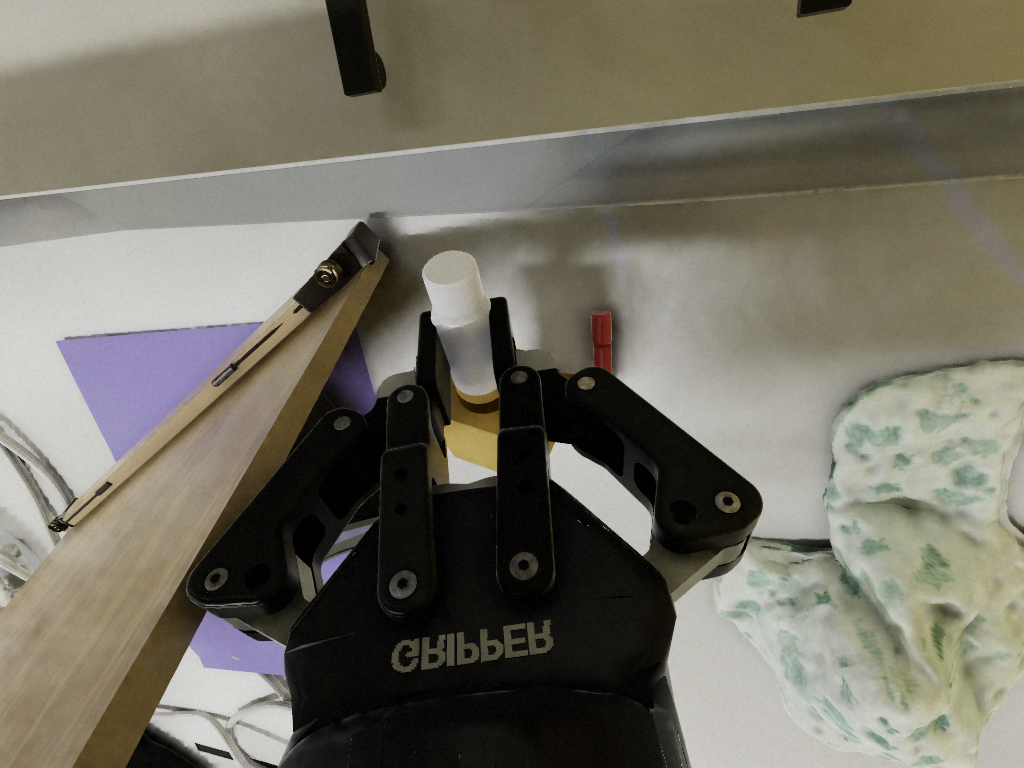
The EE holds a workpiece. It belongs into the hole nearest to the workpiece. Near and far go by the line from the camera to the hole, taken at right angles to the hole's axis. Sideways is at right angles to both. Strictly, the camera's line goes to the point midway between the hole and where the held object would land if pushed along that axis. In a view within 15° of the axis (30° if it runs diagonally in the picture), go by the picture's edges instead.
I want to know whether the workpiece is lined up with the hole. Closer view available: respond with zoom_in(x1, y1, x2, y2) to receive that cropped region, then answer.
zoom_in(330, 240, 540, 450)
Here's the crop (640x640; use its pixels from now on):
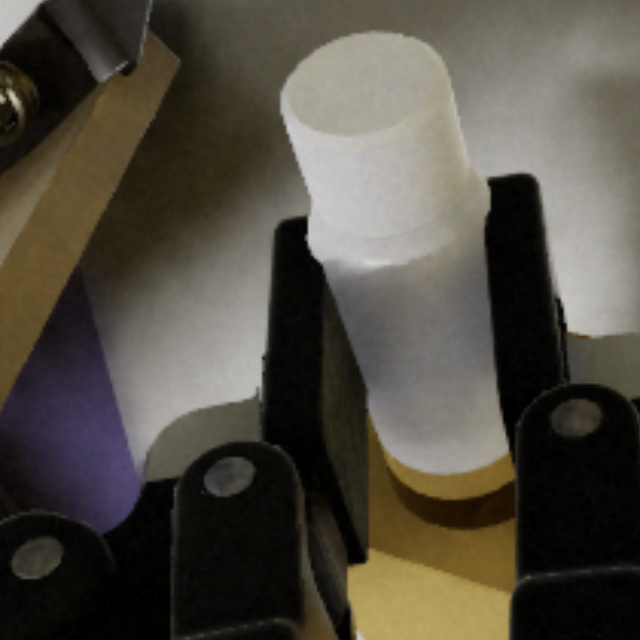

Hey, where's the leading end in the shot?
(465, 440)

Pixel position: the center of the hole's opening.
(481, 443)

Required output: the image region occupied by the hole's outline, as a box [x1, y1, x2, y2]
[387, 363, 578, 529]

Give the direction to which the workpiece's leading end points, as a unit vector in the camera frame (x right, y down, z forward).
[0.12, 0.58, 0.80]

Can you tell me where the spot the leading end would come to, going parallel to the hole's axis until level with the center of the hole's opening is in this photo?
(468, 447)
